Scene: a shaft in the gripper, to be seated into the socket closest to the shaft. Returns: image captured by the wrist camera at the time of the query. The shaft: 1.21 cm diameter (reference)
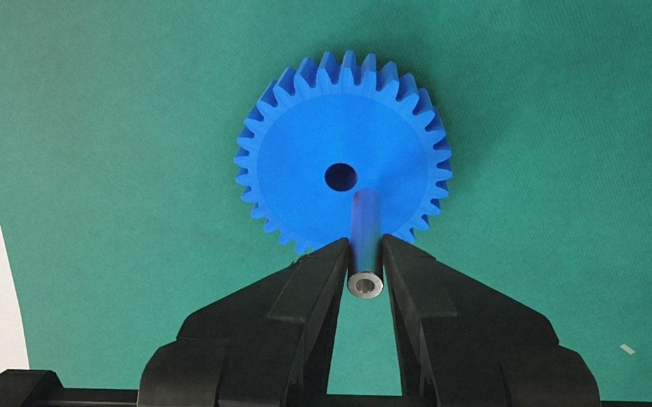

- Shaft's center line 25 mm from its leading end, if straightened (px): [365, 233]
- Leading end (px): [366, 200]
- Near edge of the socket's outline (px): [341, 163]
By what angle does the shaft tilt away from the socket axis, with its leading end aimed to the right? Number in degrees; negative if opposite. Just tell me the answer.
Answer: 0
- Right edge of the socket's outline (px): [356, 178]
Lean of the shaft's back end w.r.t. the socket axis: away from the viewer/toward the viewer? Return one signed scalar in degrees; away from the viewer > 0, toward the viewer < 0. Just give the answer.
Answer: 1
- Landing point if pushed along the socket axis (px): [366, 185]
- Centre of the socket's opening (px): [341, 177]
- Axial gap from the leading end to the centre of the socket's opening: 13.0 mm
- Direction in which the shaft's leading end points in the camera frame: [0.08, -0.53, 0.84]
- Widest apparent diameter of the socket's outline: 31 px
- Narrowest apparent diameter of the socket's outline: 27 px
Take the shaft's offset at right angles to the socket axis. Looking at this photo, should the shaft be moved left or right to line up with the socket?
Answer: It should be moved left.
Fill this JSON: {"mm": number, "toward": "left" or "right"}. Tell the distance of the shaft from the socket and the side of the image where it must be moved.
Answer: {"mm": 11.7, "toward": "left"}
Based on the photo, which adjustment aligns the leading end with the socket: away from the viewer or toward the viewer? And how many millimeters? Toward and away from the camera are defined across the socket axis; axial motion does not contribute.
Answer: 3.1 mm toward
